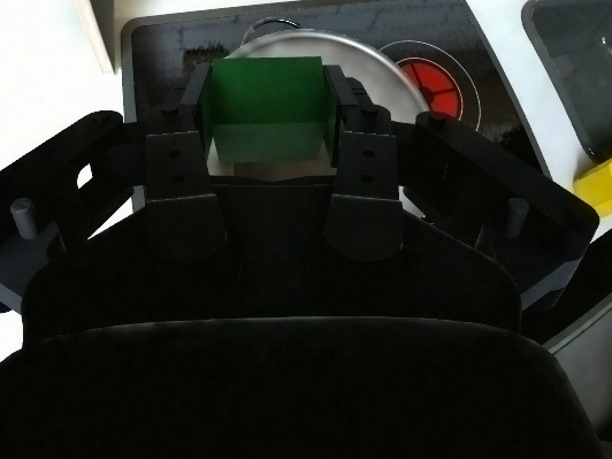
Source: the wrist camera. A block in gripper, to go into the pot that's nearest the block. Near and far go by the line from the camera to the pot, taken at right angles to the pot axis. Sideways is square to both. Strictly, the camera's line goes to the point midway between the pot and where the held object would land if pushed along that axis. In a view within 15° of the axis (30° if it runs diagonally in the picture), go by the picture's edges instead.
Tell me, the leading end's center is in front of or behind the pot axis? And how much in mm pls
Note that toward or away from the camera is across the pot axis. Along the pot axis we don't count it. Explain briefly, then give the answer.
Leading end at [267, 132], pot at [322, 135]
Gap along the axis ≈ 16.4 mm
Pushed straight in, it lands at [262, 146]
Its miss has a component of 36.2 px toward the viewer
Scale that way ≈ 2.0 px/mm
Offset = 36.2 / 2.0 = 18.1 mm
Answer: 18.1 mm in front

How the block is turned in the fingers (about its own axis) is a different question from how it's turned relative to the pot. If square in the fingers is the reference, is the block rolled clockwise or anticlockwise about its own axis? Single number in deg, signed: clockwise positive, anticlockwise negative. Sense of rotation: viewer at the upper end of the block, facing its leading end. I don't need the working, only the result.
-2

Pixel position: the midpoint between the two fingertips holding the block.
[268, 95]

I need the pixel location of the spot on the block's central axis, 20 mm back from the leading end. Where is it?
[267, 110]

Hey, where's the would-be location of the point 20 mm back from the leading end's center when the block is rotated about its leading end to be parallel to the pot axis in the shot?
[273, 112]
